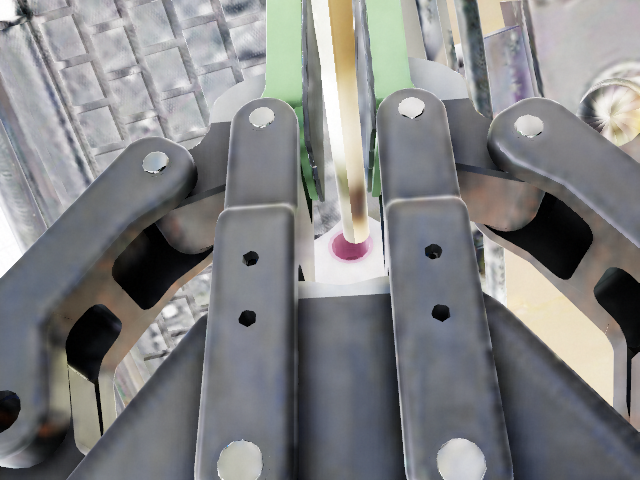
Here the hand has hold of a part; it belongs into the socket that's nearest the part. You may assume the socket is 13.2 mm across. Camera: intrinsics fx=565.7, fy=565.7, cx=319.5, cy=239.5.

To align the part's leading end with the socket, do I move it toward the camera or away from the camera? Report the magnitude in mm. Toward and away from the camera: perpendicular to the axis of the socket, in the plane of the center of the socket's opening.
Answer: 0.1 mm toward
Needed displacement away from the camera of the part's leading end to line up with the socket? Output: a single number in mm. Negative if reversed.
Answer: -0.1
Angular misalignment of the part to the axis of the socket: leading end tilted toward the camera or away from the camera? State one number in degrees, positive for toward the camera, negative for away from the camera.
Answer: -3.5
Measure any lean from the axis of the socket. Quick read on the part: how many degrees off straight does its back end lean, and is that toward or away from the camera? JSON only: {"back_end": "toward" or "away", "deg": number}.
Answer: {"back_end": "toward", "deg": 3.5}
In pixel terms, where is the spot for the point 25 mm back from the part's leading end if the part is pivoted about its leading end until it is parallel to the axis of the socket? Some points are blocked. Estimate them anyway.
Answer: (351, 181)
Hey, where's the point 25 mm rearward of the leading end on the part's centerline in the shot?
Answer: (351, 184)
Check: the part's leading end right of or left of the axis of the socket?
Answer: Right
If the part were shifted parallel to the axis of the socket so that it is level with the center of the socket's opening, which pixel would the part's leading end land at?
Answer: (357, 244)
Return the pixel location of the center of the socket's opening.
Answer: (350, 245)
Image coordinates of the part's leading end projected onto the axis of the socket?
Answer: (349, 234)
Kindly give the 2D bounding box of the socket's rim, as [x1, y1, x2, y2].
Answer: [331, 231, 369, 260]
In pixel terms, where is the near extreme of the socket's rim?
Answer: (352, 260)
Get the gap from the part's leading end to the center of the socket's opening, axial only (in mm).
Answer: 6.2
